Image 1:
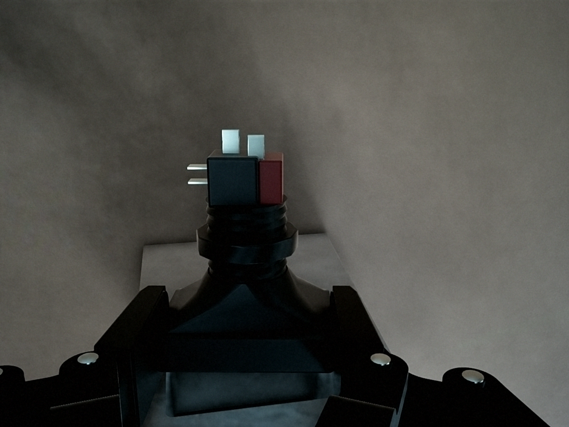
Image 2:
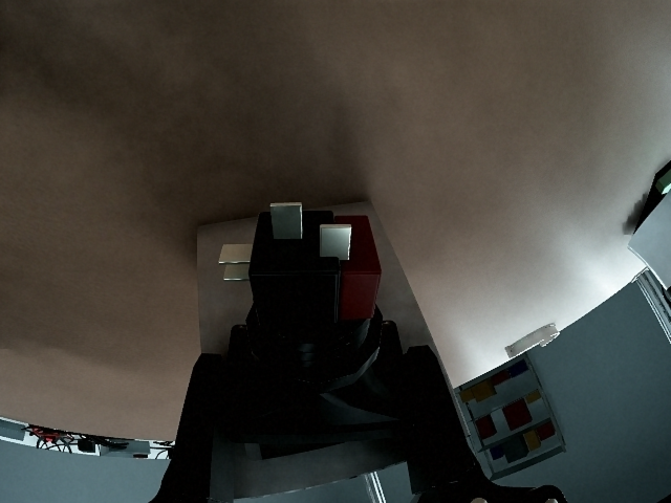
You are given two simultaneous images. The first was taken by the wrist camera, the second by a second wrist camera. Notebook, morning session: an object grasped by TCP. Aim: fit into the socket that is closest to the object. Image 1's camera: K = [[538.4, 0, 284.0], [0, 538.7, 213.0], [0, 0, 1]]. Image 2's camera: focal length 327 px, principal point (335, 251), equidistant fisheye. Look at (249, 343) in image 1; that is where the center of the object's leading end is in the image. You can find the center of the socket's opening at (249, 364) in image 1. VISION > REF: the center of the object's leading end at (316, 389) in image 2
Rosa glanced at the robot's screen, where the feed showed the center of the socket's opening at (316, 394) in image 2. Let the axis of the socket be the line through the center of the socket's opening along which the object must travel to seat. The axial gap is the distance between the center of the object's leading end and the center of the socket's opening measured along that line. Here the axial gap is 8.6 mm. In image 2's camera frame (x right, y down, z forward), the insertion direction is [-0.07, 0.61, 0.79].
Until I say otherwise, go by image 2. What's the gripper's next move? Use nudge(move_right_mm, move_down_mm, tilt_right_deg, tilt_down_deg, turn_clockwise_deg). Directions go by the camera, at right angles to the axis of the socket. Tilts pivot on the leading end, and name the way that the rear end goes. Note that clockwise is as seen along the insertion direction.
nudge(0.1, -0.4, 2, 11, -11)
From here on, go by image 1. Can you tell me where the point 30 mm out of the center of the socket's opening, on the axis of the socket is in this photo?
(249, 283)
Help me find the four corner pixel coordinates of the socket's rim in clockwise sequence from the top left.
(166, 336), (316, 321), (345, 395), (165, 418)
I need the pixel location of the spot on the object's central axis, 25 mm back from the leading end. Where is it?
(247, 266)
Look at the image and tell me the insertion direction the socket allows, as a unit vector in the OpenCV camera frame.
[-0.02, 0.90, 0.44]
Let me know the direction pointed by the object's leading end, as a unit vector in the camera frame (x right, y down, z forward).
[0.00, 0.96, 0.26]
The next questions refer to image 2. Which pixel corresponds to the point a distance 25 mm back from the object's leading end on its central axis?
(315, 346)
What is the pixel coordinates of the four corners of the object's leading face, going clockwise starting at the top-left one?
(238, 342), (389, 338), (408, 436), (228, 443)
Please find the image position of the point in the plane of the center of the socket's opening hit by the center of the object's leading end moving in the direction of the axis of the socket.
(315, 395)
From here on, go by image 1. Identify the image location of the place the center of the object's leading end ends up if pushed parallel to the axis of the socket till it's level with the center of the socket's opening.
(249, 364)
